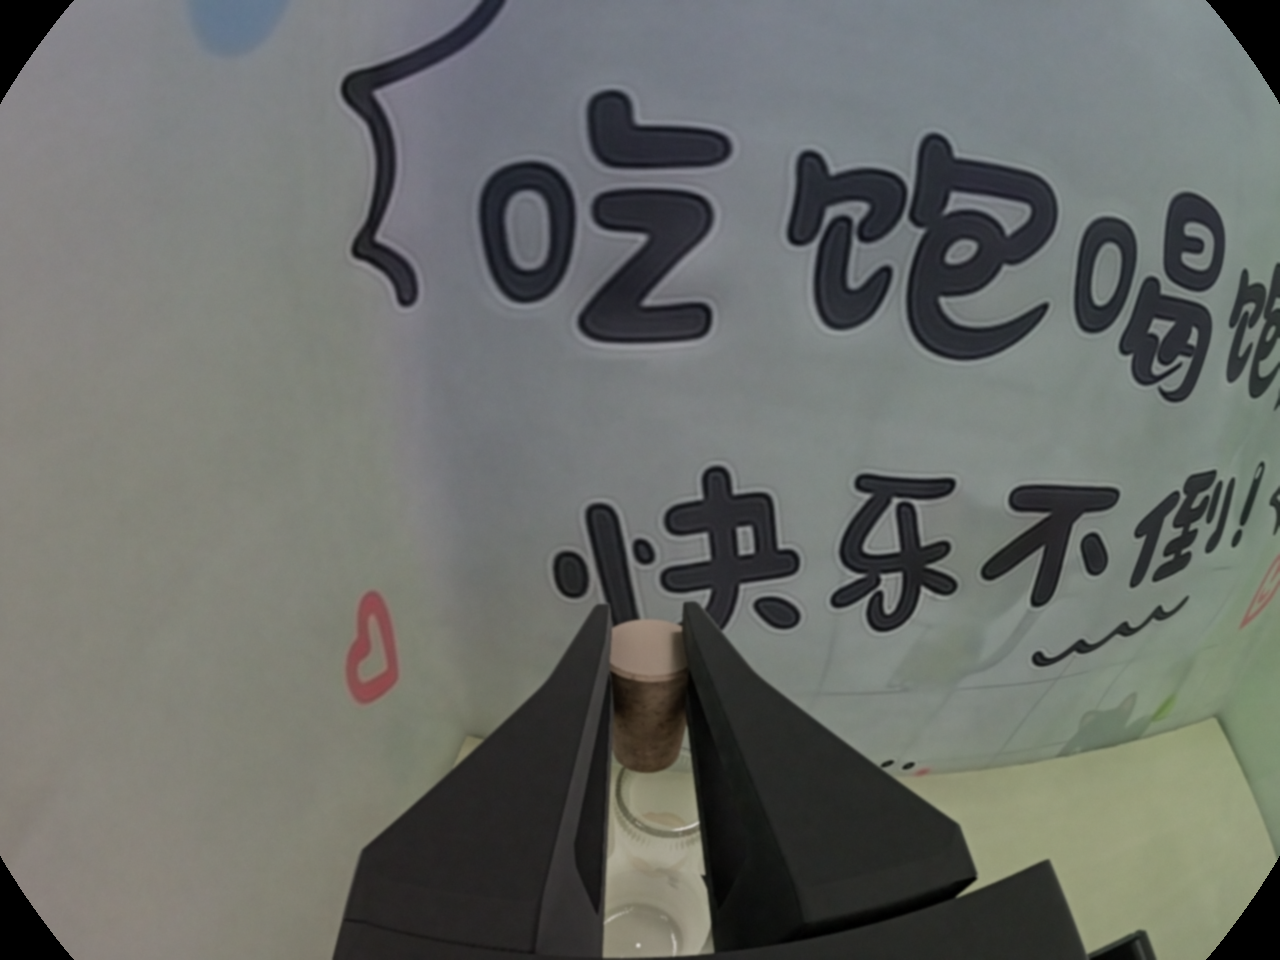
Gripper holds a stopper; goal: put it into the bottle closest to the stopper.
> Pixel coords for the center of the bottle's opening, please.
(670, 787)

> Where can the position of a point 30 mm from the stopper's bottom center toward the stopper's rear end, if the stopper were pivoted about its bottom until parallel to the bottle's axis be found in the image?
(651, 681)

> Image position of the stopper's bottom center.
(646, 750)

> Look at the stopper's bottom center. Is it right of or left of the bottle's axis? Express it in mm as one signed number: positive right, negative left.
-7.1

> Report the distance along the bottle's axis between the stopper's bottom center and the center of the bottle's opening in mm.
6.6 mm

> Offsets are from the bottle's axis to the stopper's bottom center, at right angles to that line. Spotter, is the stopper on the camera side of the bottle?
No

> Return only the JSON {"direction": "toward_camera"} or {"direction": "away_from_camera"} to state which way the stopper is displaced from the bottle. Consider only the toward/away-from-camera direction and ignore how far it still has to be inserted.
{"direction": "away_from_camera"}

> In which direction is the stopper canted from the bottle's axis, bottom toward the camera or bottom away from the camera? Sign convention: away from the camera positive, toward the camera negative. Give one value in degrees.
-13.9

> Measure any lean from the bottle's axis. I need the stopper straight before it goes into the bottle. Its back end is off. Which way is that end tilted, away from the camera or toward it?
Away from the camera.

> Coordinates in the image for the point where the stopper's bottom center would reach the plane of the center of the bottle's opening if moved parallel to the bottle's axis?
(645, 762)
